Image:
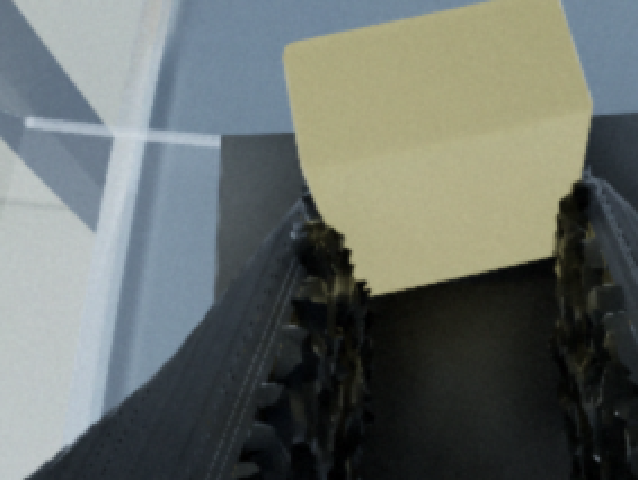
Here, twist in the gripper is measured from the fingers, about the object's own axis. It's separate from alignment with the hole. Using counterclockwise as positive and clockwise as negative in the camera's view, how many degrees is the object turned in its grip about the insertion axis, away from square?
+11°
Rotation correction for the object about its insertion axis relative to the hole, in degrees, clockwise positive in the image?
+10
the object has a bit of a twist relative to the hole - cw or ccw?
ccw
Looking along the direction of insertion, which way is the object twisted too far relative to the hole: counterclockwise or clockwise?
counterclockwise
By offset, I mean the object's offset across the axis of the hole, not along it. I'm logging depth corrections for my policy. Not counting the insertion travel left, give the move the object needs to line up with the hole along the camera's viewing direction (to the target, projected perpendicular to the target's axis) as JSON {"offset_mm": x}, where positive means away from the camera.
{"offset_mm": 2}
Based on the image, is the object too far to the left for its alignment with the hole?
Yes
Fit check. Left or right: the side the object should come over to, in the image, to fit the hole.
Right
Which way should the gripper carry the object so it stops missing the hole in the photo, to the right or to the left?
It should carry it to the right.
